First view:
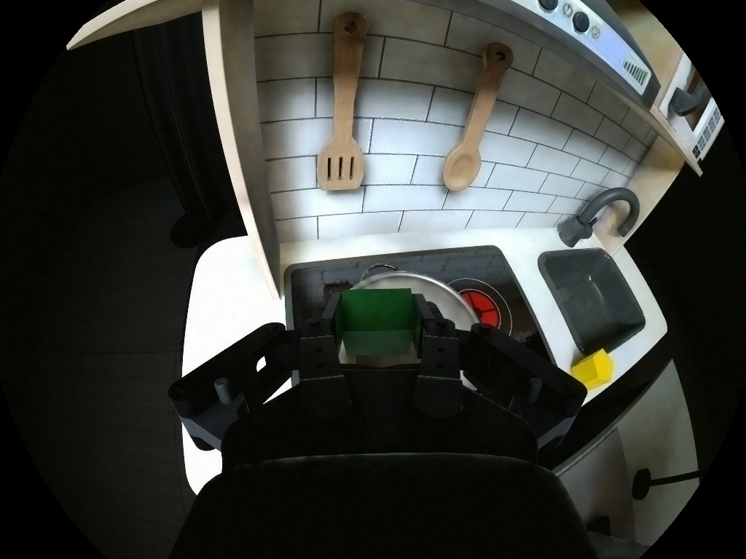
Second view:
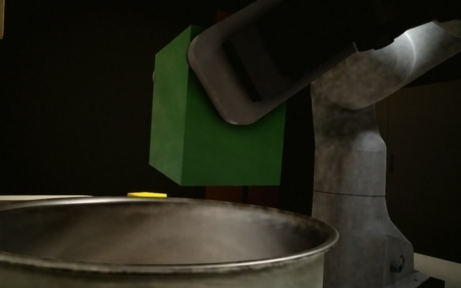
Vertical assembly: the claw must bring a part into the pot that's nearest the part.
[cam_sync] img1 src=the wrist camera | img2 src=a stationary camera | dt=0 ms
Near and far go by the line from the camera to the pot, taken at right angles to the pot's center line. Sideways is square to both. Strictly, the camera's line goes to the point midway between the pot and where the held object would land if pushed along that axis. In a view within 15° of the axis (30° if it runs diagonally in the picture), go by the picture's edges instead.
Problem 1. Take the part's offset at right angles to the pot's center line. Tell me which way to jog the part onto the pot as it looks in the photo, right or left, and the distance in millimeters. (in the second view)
Left, 13 millimeters
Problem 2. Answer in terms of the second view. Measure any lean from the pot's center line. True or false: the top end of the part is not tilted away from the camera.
True
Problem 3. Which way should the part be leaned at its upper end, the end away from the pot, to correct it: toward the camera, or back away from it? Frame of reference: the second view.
Back away from it
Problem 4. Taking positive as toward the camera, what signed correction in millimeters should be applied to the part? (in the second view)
-26 mm
